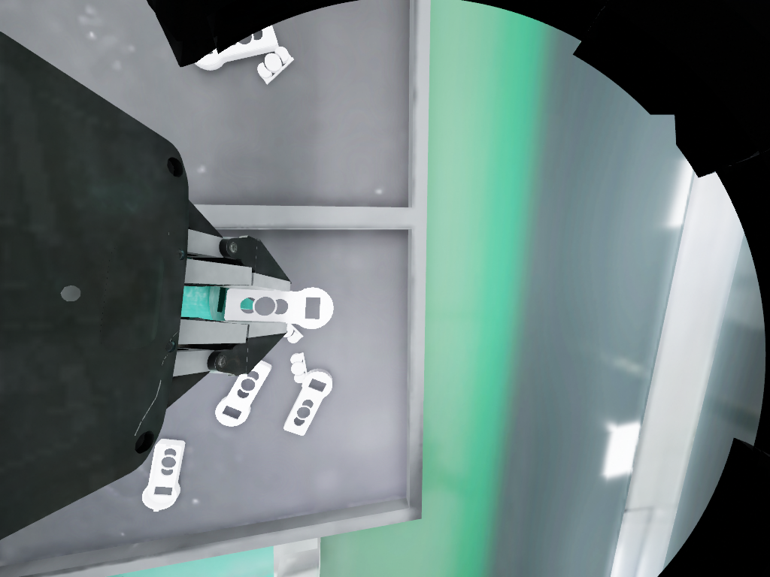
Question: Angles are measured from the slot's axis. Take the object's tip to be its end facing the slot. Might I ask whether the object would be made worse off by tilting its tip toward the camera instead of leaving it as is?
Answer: Yes

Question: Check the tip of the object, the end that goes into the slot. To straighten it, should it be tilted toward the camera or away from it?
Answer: Away from it

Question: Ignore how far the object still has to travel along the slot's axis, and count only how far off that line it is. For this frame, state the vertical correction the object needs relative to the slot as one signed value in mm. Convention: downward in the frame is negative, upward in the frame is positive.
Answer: +5.4 mm

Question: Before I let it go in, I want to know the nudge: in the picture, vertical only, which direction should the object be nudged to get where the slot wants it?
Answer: Up

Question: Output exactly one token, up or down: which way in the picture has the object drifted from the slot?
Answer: down
